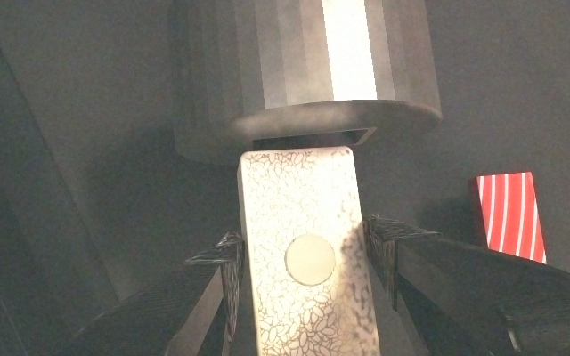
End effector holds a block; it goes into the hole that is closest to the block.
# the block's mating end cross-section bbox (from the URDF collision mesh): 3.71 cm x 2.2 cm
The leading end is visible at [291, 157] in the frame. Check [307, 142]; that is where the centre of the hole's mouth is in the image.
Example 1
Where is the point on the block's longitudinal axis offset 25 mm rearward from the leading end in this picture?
[299, 229]

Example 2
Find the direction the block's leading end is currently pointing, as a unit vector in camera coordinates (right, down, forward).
[-0.10, -0.97, 0.22]

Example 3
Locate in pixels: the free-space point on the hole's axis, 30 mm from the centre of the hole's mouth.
[317, 226]

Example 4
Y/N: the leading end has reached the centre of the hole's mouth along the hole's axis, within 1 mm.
No

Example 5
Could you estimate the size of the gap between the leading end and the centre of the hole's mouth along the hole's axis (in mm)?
5.7

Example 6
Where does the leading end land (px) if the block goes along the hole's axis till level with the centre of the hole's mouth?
[289, 140]

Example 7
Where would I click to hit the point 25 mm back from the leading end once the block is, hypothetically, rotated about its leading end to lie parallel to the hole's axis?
[299, 229]

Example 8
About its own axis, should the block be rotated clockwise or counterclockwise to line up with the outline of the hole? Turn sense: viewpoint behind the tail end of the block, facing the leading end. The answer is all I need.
Counterclockwise

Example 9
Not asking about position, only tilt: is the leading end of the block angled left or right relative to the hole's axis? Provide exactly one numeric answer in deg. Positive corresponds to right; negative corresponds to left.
-0.3

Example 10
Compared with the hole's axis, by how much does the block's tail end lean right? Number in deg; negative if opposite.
0.3

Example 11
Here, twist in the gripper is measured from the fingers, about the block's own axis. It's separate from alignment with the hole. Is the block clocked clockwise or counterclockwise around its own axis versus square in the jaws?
Clockwise

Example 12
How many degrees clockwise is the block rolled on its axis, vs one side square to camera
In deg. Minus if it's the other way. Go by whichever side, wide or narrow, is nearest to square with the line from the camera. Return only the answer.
11.5

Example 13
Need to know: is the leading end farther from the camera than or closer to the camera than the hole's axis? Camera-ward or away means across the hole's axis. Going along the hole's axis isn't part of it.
Closer

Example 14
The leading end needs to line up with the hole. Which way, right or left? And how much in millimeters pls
6.1 mm right

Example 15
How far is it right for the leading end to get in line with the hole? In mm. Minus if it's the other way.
6.1
